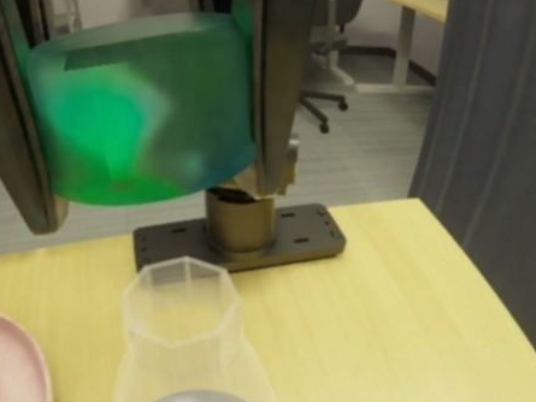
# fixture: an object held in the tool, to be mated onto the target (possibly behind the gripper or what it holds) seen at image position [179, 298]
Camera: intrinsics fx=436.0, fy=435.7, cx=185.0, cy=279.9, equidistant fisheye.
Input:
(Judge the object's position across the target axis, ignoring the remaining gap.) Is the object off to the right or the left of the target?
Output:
It's off to the left.
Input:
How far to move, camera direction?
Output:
1.8 mm away from the camera.
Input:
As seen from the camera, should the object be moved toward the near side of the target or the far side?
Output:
far
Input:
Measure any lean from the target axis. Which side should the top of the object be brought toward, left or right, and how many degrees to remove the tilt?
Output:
Right, 2.3°
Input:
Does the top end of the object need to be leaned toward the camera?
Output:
Yes
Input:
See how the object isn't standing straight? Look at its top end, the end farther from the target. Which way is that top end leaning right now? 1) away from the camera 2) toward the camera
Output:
1
